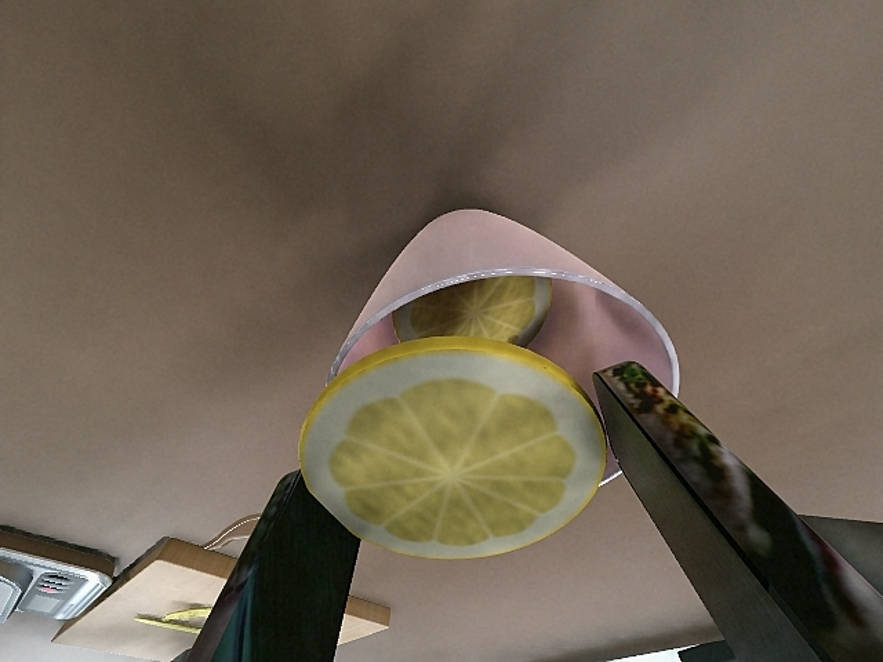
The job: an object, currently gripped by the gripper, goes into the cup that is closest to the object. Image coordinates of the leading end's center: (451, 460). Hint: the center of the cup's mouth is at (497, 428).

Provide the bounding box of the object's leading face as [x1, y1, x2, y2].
[304, 333, 600, 543]

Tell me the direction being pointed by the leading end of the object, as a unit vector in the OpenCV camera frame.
[0.00, -0.47, 0.88]

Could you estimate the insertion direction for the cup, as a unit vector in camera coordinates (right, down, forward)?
[-0.01, -0.55, 0.83]

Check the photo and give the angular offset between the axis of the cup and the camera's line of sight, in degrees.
51

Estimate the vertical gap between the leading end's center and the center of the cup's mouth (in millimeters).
7.7

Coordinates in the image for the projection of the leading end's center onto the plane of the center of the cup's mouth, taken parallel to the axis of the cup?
(450, 429)

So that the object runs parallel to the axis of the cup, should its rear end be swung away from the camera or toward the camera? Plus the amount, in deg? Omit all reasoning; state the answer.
6° away

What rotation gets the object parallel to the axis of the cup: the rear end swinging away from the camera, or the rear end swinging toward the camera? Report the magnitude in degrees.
6° away

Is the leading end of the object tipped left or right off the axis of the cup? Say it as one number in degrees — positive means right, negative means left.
0
